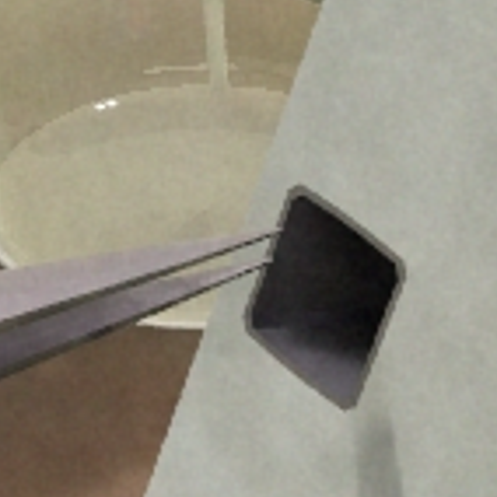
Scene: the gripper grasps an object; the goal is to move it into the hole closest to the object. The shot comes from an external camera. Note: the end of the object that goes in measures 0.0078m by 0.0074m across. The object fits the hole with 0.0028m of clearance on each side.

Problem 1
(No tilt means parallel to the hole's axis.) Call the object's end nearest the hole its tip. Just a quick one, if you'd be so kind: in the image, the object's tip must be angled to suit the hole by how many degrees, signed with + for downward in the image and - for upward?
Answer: +12°
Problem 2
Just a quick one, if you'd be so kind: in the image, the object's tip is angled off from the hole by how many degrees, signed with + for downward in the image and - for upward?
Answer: -12°
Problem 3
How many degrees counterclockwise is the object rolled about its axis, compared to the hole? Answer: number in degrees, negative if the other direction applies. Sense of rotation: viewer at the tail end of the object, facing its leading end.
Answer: -8
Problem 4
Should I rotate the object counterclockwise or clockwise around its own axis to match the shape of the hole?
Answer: Counterclockwise
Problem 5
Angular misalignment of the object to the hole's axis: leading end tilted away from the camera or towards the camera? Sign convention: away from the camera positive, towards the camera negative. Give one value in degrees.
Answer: -6
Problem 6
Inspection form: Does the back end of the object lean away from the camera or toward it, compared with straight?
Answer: The back end leans 6° away from the camera.
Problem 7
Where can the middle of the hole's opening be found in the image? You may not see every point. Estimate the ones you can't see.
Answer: [322, 297]
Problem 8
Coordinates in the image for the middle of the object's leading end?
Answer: [275, 245]
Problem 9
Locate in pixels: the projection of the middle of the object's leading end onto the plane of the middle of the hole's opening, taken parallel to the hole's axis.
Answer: [339, 244]
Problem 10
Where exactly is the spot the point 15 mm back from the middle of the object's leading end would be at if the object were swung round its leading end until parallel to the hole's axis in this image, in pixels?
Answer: [133, 247]
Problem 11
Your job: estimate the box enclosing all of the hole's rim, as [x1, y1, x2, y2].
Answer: [246, 187, 403, 407]
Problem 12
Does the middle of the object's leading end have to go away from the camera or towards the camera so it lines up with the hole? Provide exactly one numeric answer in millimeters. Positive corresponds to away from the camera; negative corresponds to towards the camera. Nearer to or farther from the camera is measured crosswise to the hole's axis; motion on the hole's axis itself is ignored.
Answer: 2
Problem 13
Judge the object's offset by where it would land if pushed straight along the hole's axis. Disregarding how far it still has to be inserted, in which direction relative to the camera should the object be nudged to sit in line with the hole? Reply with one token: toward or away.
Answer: away
